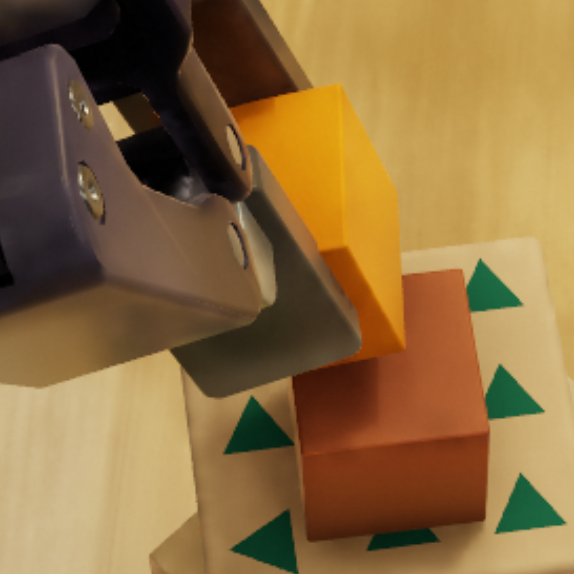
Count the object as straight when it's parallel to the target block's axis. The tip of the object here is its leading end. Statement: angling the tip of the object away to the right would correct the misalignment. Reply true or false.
false

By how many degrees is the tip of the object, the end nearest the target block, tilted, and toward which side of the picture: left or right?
17° to the right

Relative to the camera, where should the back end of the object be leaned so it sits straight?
Toward the camera

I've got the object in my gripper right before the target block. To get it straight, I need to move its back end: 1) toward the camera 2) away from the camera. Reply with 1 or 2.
1

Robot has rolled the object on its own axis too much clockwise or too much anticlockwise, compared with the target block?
clockwise

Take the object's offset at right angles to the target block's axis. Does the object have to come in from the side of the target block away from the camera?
Yes

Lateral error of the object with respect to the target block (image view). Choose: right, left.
Left

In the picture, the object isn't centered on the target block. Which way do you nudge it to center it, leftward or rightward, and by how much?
Rightward, 9 mm
